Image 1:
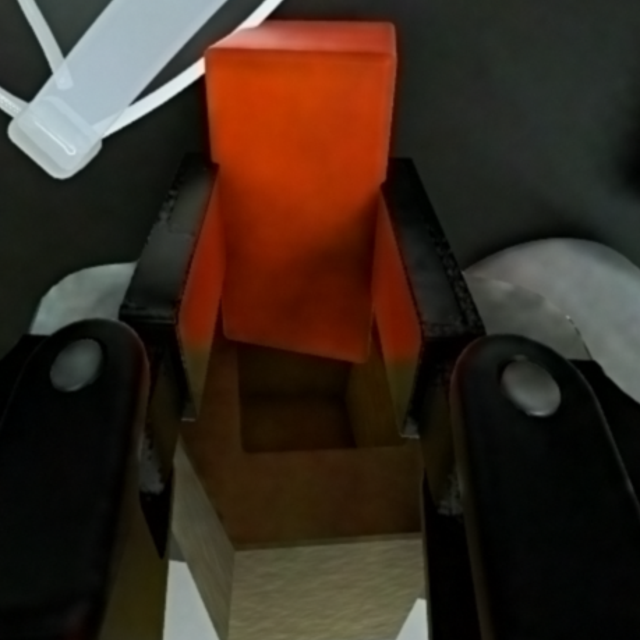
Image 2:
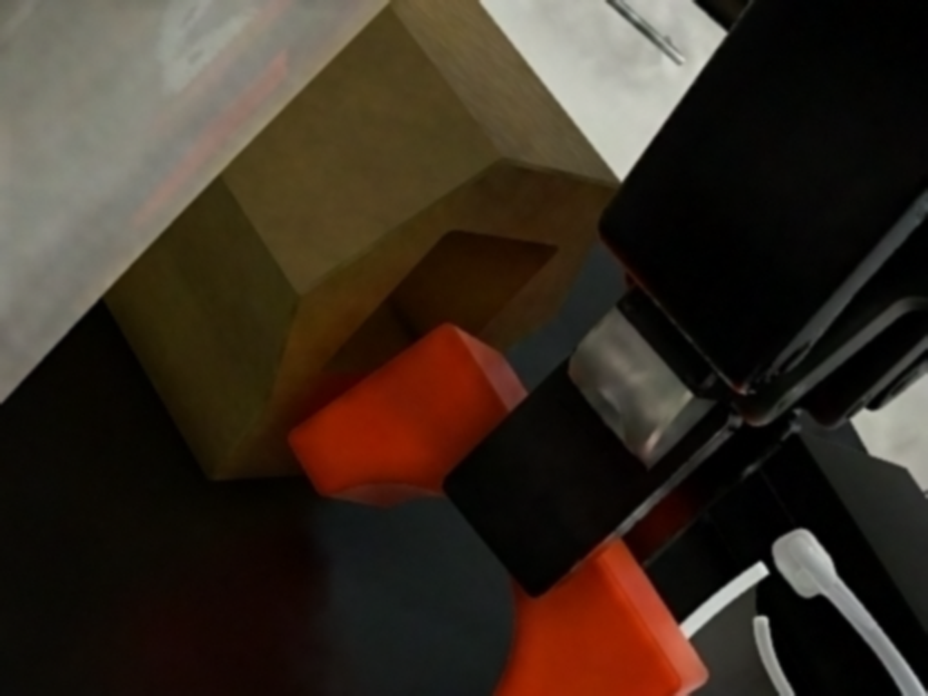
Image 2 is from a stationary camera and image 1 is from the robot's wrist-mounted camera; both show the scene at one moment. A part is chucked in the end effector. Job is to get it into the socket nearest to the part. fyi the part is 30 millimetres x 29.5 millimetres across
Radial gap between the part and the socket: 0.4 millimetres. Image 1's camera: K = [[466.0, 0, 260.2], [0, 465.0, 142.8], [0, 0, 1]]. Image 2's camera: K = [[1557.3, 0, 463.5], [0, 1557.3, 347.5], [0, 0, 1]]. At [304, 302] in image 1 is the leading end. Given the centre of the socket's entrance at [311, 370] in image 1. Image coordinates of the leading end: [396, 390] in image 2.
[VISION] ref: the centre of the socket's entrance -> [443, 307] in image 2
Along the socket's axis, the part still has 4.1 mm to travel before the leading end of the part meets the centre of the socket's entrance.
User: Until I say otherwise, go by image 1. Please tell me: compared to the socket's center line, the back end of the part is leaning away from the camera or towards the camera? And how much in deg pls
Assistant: 3 degrees away
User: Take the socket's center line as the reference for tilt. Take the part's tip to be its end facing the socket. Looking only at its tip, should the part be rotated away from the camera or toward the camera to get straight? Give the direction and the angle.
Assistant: Away from the camera, 3°
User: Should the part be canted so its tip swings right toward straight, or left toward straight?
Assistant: Left
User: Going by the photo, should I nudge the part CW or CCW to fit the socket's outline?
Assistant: Nudge it 19° CCW.
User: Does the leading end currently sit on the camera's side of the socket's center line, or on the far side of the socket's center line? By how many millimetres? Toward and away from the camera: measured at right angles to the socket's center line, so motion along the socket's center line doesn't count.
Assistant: 14.0 mm to the far side
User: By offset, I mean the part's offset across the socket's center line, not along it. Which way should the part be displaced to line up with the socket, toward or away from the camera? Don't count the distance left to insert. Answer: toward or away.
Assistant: toward
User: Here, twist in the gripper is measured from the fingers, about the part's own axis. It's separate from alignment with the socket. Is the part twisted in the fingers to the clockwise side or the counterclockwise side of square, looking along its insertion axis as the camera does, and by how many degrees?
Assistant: the clockwise side, 10 degrees
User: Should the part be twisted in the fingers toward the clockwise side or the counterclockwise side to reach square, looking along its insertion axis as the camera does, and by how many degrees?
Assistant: the counterclockwise side, 10 degrees
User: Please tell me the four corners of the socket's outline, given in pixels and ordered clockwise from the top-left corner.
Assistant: [235, 313], [363, 310], [410, 445], [241, 453]
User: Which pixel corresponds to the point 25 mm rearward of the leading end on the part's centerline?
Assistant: [306, 208]
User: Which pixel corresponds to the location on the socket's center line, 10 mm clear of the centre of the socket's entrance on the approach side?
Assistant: [317, 337]
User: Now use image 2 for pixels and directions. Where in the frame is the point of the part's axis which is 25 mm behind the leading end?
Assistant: [480, 526]
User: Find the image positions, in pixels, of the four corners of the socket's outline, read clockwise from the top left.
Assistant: [449, 228], [562, 246], [438, 375], [317, 372]
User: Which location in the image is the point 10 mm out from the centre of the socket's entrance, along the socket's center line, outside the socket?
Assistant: [478, 358]
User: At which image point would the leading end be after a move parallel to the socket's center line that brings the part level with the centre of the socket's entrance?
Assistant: [382, 369]
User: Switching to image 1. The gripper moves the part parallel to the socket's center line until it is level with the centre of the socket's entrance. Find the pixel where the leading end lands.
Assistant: [302, 315]
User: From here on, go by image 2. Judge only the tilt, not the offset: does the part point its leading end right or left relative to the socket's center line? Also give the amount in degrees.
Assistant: 2 degrees right
